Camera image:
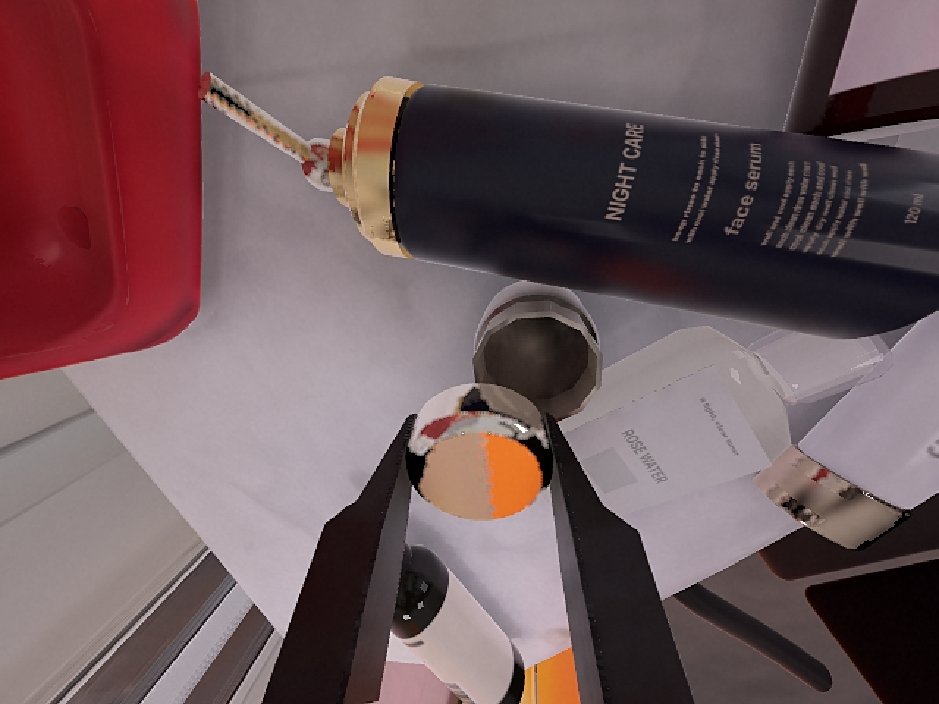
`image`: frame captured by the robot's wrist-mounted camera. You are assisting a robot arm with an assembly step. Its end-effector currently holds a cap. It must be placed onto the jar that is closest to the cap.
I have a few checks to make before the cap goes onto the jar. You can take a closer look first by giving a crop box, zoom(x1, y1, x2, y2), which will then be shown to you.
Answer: zoom(330, 250, 660, 580)
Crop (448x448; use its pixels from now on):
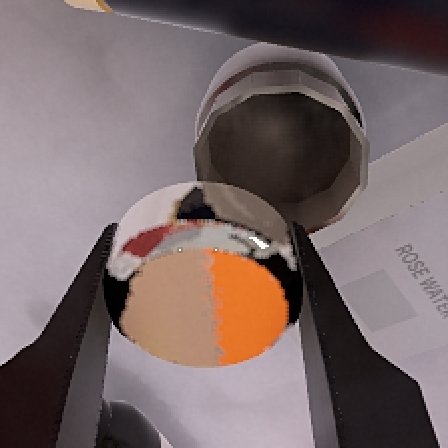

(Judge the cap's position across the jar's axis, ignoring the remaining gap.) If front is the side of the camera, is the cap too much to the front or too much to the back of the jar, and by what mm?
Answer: Too much to the back, 21.8 mm.

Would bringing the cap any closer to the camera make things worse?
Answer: No

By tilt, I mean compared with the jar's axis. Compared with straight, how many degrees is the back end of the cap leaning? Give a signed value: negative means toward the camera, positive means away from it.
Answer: +4°

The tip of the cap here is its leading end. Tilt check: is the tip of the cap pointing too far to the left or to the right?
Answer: left

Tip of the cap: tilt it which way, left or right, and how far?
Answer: 7° to the right
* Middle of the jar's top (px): (278, 167)
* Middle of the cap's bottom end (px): (202, 257)
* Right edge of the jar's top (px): (369, 177)
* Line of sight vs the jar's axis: 27 degrees
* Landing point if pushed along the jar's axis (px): (205, 242)
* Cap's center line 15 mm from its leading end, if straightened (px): (191, 308)
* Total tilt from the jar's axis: 8 degrees
